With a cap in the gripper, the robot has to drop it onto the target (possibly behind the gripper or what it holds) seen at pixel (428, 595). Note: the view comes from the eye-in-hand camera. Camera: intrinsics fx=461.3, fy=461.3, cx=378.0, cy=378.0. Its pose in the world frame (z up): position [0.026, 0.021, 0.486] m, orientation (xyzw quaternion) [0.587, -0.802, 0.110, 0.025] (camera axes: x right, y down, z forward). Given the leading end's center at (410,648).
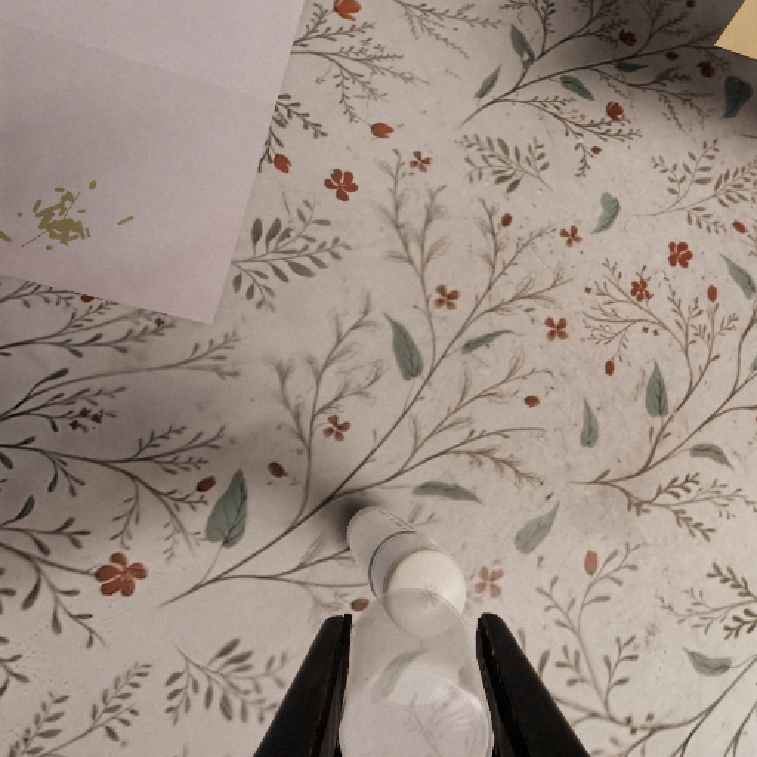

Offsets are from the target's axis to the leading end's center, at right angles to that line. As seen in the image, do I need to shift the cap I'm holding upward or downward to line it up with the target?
upward
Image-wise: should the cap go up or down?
Up
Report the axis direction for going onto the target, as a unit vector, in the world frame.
[0.00, 0.00, -1.00]
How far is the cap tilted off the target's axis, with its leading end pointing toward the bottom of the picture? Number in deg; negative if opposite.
-9
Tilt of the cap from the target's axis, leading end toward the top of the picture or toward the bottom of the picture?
Up
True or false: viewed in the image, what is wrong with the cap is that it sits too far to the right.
False
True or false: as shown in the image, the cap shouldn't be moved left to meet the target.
True
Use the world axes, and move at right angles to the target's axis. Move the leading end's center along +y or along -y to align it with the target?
-y
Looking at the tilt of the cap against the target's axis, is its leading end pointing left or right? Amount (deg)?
Right, 12°
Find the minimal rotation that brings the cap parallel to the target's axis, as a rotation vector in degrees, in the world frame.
[14, 4, 0]
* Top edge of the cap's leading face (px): (410,587)
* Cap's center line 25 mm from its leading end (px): (415,738)
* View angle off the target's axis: 23°
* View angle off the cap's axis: 30°
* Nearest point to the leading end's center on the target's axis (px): (455,625)
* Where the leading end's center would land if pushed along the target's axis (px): (391,613)
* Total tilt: 15°
